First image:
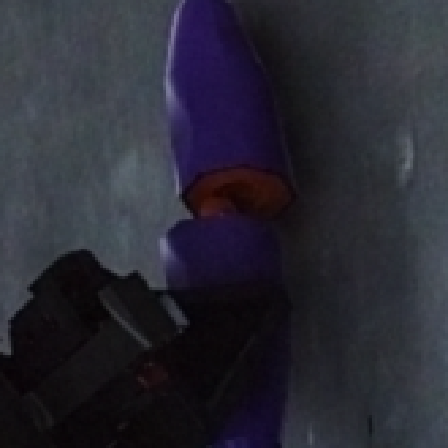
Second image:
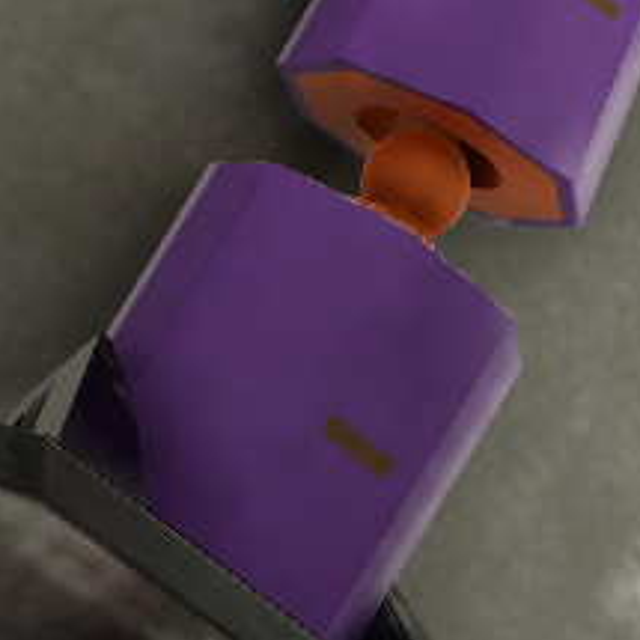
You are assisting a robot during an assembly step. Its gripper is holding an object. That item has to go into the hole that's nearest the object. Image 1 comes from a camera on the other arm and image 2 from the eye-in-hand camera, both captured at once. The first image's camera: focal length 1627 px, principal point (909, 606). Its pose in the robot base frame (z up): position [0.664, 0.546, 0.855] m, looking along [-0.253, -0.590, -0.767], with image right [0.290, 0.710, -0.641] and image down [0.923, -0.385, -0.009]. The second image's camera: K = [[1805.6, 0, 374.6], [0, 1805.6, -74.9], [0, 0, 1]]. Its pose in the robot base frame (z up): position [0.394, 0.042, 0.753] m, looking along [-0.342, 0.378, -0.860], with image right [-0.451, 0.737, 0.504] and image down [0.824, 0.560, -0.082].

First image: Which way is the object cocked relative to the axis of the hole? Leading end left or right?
Right
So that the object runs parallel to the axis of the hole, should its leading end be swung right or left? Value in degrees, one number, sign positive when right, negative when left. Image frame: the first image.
-3.0
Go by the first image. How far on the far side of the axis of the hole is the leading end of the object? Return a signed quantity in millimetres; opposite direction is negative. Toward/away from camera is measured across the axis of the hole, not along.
-1
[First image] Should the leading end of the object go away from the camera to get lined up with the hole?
Yes
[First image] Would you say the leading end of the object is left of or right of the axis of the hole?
Left
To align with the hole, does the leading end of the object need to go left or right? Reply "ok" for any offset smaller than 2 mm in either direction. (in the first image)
Right
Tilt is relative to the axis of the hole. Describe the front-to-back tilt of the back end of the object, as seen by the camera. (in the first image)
Leaning away from the camera
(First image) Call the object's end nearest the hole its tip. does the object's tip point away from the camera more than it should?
no
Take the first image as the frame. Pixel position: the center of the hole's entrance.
(239, 196)
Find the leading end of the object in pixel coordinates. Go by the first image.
(216, 198)
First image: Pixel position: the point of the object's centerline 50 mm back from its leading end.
(234, 341)
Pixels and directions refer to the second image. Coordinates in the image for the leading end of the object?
(442, 139)
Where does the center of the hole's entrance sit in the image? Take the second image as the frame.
(428, 147)
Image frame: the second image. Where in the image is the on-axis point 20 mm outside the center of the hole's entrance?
(343, 317)
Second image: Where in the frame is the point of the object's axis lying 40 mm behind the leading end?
(230, 488)
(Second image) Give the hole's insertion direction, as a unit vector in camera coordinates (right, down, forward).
[0.44, -0.82, 0.36]
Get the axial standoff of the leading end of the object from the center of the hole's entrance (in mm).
1 mm
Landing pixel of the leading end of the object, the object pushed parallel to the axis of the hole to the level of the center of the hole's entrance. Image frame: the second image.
(444, 134)
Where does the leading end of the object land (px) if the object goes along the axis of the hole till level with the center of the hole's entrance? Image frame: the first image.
(216, 196)
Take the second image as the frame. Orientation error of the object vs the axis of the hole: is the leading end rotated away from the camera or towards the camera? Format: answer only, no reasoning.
Away
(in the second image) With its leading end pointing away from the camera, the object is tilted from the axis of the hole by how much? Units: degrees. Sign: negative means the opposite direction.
2.9
